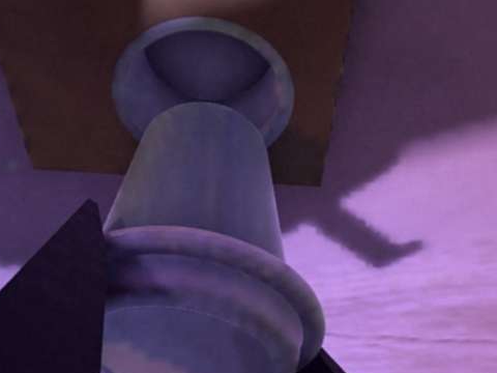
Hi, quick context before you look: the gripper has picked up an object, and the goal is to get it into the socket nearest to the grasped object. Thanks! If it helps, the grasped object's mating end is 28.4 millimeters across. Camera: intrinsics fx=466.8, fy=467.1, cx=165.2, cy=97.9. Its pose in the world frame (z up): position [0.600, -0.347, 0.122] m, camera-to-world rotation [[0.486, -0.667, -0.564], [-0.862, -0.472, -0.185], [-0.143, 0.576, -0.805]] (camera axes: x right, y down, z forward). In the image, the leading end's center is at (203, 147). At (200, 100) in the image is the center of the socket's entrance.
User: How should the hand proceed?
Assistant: Move the object 1.9 mm left and 8.6 mm towards the camera. Then guide it straight in.
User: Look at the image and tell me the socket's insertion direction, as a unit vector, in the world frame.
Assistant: [0.00, 0.00, -1.00]
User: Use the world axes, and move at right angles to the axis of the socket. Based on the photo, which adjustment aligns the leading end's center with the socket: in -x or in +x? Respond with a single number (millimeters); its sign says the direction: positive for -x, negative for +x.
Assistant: -6.9
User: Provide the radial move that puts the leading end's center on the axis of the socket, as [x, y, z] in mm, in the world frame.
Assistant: [6.9, 5.5, 0.0]
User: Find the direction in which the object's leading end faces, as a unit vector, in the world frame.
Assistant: [0.01, 0.00, -1.00]
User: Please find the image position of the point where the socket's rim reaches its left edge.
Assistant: (123, 90)
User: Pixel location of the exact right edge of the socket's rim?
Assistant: (279, 110)
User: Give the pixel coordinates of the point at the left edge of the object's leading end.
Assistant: (144, 138)
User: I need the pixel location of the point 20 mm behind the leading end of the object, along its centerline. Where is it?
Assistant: (193, 226)
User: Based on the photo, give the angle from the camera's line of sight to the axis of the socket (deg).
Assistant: 35.8
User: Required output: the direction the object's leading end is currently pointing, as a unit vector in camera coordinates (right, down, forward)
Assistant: [0.15, -0.59, 0.80]
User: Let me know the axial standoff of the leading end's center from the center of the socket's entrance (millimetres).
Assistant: 4.1
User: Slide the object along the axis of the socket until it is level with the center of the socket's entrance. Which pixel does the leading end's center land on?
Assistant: (205, 134)
